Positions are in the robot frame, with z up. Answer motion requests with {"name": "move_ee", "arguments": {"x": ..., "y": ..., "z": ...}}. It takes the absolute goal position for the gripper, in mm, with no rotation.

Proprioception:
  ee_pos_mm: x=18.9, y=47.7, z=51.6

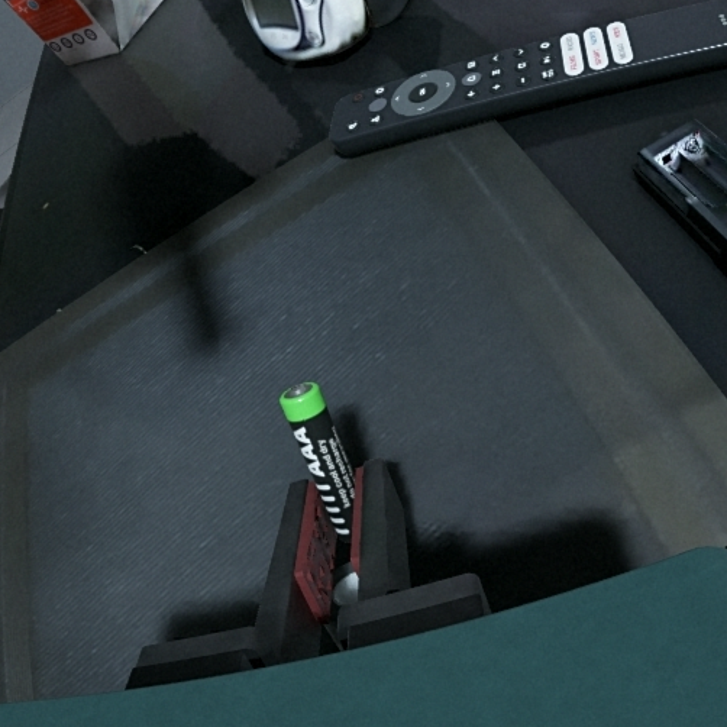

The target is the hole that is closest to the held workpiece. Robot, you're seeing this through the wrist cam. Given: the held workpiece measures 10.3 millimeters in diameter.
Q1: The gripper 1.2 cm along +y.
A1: {"name": "move_ee", "arguments": {"x": 18.9, "y": 59.7, "z": 51.6}}
